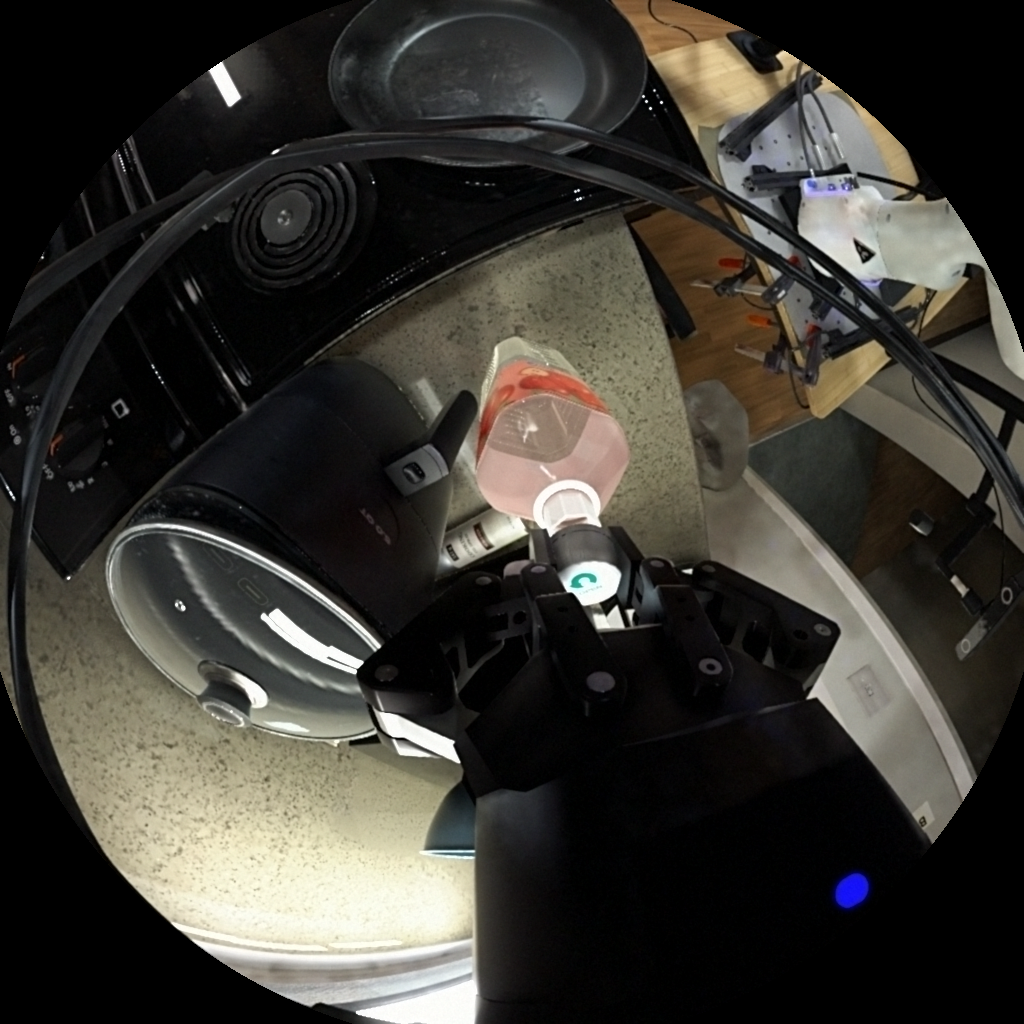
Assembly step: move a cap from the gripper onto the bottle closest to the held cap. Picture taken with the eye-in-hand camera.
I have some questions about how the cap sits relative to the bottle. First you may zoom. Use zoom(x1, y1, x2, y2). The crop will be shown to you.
zoom(510, 480, 650, 620)
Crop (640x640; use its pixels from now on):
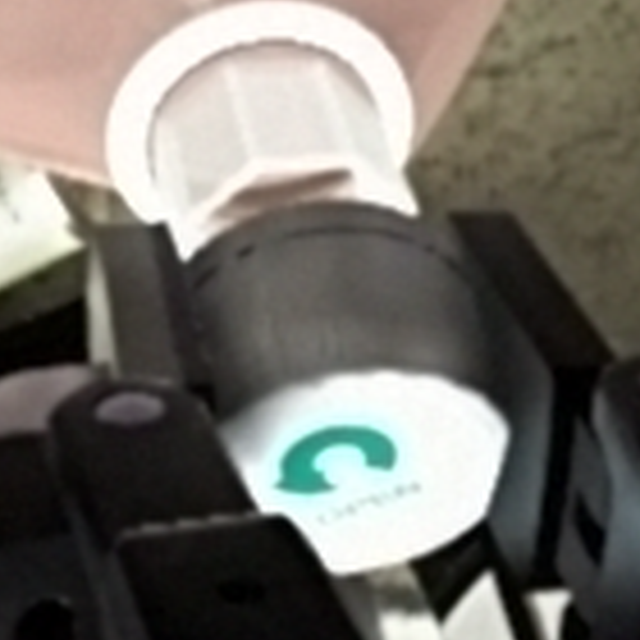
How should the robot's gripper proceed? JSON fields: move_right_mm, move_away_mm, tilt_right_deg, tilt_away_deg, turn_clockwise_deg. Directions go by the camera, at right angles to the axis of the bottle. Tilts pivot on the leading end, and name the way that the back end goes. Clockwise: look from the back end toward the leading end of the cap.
{"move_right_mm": 0.0, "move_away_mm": -4.7, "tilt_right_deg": 4, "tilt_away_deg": -4, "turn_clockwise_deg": 0}
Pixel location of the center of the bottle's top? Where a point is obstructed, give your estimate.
[295, 256]
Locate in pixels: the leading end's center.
[314, 316]
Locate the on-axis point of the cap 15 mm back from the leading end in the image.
[337, 433]
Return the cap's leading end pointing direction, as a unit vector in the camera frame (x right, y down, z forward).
[-0.01, -0.65, 0.76]
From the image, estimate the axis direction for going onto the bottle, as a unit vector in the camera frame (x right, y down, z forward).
[-0.06, -0.57, 0.82]
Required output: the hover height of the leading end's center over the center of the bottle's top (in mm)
3.8 mm
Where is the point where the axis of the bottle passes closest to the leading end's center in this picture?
[303, 281]
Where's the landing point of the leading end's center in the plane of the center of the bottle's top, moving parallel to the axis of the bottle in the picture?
[306, 291]
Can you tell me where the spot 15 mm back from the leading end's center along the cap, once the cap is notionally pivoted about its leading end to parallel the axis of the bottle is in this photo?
[345, 422]
